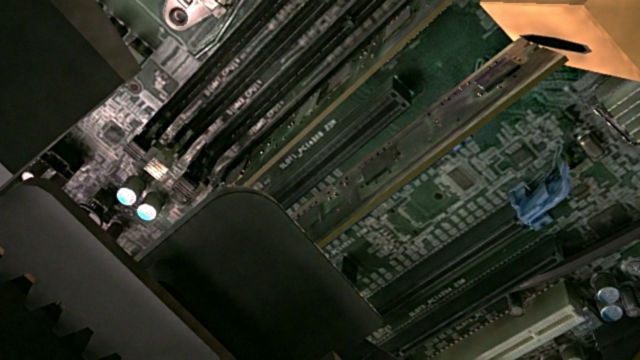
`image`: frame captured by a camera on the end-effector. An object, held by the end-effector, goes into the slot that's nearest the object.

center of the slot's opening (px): [551, 42]
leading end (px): [541, 47]
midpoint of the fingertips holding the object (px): [255, 286]
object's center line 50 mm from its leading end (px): [374, 176]
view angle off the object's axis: 79.2 degrees
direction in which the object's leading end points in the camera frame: [0.77, -0.61, -0.18]
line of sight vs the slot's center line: 75.7 degrees
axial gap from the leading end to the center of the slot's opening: 0.21 cm
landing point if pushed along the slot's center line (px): [548, 40]
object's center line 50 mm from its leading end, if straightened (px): [393, 199]
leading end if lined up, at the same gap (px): [544, 49]
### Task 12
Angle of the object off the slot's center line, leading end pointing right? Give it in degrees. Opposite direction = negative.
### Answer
8.3
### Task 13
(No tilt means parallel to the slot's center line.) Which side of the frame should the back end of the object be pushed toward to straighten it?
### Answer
Right
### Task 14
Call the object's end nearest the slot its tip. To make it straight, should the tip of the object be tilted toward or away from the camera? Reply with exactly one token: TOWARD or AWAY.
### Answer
AWAY
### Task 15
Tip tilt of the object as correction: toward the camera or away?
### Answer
As correction, the tip should be tilted 2.6° away from the camera.
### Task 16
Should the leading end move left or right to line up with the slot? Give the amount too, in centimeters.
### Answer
right, 0.08 cm
